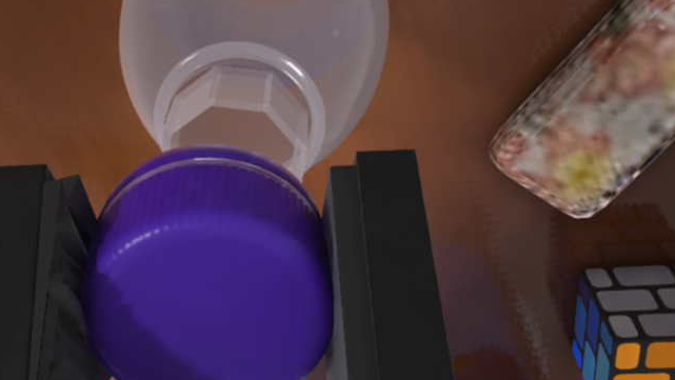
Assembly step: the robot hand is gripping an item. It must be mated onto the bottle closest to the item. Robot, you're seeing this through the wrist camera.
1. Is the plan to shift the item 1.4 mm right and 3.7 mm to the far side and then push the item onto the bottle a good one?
Not yet. Tilt the item's rear end 5 degrees left, pivoting on its leading end. Then make that move, and guide it straight on.
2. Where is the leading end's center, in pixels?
[210, 242]
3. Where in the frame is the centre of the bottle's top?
[232, 165]
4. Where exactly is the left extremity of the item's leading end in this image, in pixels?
[96, 229]
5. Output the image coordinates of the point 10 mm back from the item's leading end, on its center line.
[209, 290]
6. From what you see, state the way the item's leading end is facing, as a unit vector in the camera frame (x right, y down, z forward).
[0.00, -0.50, 0.87]
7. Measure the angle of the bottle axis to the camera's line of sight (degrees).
30
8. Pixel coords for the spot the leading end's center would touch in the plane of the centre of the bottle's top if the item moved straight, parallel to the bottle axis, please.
[227, 144]
